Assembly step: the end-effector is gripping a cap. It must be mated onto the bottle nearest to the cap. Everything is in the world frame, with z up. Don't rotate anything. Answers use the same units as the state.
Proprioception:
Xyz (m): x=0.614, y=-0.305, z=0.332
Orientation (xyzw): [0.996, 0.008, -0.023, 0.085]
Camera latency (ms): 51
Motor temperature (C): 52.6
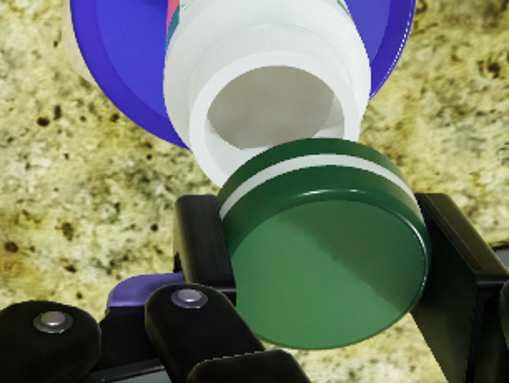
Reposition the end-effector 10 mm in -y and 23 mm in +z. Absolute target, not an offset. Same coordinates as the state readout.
x=0.614, y=-0.315, z=0.355

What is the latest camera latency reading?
51 ms

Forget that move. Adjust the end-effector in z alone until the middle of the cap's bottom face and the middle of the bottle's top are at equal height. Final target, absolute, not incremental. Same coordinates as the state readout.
x=0.614, y=-0.305, z=0.296
